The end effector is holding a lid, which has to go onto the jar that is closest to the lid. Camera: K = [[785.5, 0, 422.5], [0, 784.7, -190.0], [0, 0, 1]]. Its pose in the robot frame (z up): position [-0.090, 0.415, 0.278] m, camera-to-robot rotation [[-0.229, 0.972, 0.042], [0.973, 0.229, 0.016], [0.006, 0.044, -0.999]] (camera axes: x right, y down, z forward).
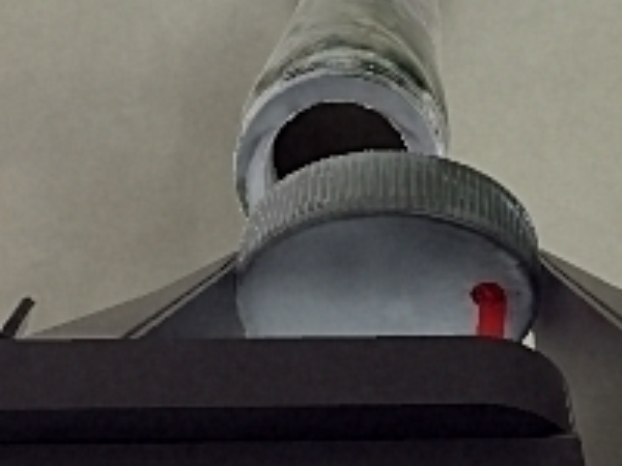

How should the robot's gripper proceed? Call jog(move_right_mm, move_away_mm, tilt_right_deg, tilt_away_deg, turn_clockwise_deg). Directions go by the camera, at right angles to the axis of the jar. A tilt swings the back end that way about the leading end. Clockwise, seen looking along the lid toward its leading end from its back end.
jog(-11.8, 2.9, -3, -25, 0)
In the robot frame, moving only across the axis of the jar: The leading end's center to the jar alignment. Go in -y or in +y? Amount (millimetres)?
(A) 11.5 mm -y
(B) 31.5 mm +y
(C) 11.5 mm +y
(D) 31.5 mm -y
A
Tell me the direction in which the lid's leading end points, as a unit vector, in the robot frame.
[-0.41, -0.10, -0.91]
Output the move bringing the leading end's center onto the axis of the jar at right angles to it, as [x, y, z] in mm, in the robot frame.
[4.1, -11.5, 0.0]
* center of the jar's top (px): (338, 175)
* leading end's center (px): (390, 247)
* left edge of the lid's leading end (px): (242, 237)
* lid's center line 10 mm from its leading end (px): (388, 304)
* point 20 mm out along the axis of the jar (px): (327, 229)
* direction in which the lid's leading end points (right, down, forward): [0.00, -0.46, 0.89]
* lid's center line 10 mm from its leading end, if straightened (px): (388, 284)
